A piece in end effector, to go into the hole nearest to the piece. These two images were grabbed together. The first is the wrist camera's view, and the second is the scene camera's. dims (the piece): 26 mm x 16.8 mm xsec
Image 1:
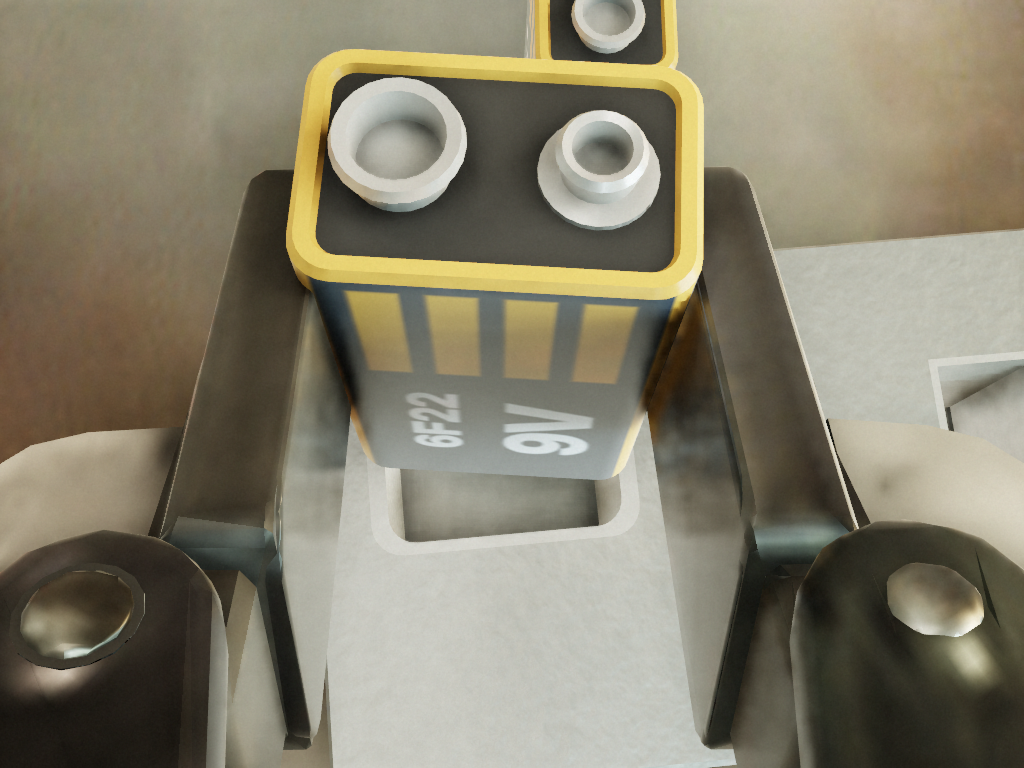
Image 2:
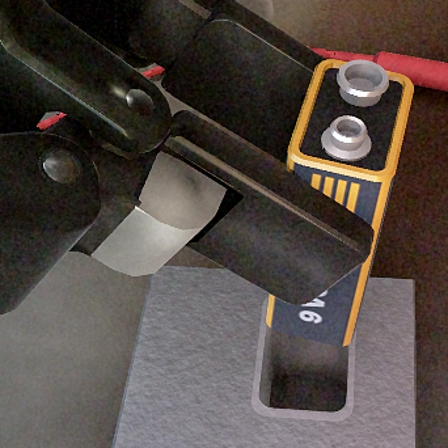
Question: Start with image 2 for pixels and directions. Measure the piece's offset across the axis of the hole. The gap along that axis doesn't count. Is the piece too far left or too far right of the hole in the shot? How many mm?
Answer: Right, 3 mm

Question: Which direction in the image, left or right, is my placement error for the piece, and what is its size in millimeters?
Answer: Right, 3 mm
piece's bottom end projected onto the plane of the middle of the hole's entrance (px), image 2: (319, 353)
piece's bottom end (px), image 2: (320, 286)
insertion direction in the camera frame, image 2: [0.04, 0.70, 0.72]

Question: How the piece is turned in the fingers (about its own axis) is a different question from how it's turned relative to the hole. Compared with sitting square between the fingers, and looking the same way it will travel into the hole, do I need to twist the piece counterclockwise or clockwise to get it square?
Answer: counterclockwise

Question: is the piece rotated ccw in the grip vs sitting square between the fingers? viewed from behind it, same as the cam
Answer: no
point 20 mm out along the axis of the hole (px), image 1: (502, 425)
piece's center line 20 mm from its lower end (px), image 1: (498, 315)
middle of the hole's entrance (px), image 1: (500, 457)
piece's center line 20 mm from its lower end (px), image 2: (333, 218)
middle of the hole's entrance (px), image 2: (305, 353)
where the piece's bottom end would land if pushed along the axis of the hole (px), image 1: (496, 434)
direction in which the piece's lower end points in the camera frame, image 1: [-0.01, 0.33, 0.94]
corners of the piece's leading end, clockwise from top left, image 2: (292, 228), (374, 247), (350, 352), (261, 329)
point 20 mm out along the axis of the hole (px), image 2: (305, 294)
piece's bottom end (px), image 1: (498, 393)

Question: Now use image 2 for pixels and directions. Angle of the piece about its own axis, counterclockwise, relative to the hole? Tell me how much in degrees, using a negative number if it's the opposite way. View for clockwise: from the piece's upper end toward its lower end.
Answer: -9

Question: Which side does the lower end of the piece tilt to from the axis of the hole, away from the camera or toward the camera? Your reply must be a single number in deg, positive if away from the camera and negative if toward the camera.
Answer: +1

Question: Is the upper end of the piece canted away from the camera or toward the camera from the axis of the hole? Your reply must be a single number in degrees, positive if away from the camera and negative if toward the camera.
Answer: -1

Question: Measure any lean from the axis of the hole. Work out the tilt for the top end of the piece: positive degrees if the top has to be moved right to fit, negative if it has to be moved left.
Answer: -6°

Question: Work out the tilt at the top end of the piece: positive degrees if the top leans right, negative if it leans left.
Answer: +6°
